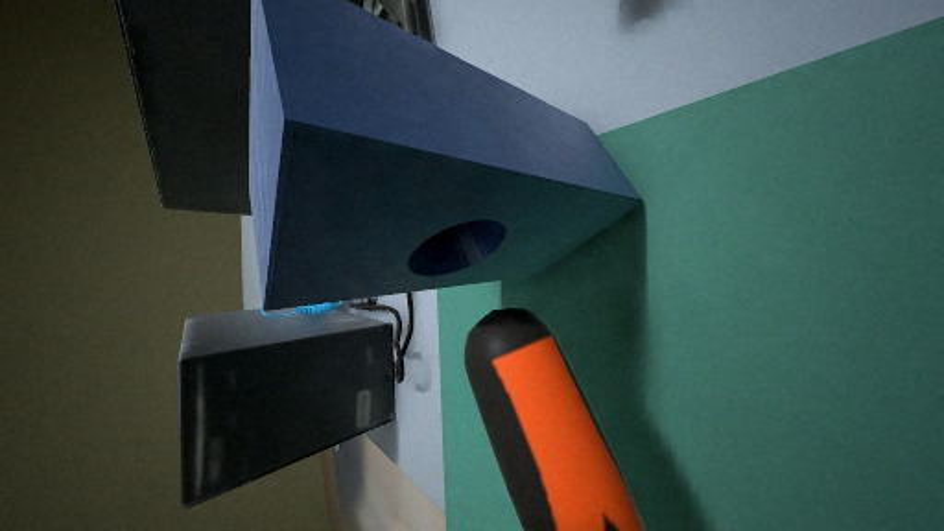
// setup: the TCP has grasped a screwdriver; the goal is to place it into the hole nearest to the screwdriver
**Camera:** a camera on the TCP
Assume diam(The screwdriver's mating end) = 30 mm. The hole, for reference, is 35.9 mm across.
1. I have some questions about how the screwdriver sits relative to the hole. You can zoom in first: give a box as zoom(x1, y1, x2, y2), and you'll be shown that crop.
zoom(290, 91, 730, 531)
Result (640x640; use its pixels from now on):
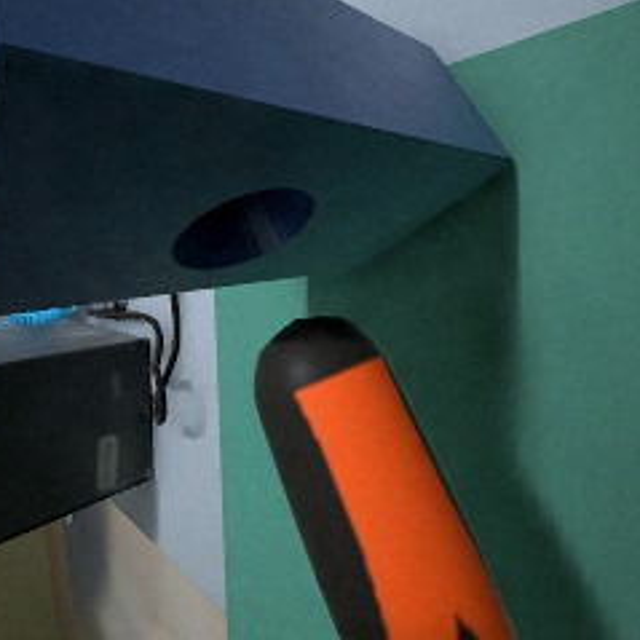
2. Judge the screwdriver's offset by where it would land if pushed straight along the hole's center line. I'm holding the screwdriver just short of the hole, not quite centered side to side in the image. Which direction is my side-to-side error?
Rightward.
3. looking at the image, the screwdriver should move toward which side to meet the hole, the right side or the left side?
the left side
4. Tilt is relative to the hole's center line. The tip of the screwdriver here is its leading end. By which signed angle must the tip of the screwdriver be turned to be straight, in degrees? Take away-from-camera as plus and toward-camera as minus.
+3°
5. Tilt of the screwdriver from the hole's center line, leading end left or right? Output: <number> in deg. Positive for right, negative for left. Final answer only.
0
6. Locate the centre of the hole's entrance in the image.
(245, 233)
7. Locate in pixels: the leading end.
(294, 319)
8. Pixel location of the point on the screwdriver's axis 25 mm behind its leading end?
(342, 433)
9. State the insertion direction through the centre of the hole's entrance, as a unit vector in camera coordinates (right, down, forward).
[-0.36, -0.86, 0.35]
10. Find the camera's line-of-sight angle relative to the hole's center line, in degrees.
66
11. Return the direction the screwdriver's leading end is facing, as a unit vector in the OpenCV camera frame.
[-0.37, -0.88, 0.30]
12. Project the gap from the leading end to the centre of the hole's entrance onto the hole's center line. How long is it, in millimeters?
23 mm
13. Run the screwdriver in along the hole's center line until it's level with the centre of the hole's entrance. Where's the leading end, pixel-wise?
(256, 229)
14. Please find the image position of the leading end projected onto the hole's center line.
(282, 323)
